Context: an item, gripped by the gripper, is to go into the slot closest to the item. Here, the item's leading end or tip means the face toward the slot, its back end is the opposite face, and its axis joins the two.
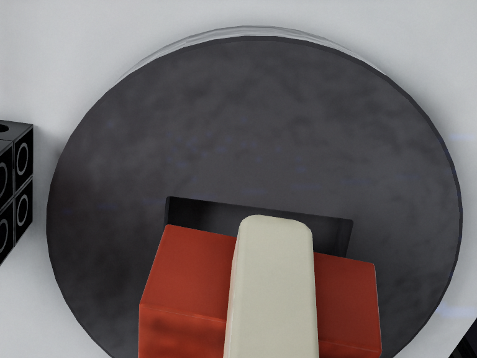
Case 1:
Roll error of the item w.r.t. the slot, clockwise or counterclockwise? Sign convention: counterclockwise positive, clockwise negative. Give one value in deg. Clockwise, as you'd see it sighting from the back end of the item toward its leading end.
-1
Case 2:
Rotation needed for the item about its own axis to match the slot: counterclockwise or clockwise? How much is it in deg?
1° counterclockwise
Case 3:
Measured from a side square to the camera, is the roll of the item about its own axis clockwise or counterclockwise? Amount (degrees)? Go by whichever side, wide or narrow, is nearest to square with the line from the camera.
5° clockwise
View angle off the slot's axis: 29°
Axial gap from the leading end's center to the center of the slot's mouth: 19.5 mm
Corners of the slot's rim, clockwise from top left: (166, 195), (355, 220), (336, 295), (158, 274)
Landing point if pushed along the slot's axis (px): (260, 243)
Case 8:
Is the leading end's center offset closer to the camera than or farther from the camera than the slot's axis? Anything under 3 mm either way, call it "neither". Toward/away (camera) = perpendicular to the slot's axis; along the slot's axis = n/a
neither
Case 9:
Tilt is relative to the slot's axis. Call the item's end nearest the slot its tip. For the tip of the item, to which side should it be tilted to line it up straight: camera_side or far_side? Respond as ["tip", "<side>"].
["tip", "far_side"]
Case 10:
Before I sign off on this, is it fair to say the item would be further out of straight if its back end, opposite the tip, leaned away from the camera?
Yes
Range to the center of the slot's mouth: 18.5 cm
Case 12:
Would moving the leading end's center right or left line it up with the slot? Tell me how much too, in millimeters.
1.9 mm left
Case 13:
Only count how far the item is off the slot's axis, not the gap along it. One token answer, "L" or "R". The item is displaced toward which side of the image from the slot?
R
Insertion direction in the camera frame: [-0.01, -0.38, 0.93]
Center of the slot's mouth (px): (254, 247)
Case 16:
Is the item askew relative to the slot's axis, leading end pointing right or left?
Right
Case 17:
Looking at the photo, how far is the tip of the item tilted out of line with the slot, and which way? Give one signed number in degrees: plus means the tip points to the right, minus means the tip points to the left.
9°
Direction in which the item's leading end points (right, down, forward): [0.13, -0.62, 0.78]
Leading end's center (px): (262, 275)
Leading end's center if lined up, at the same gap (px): (256, 280)
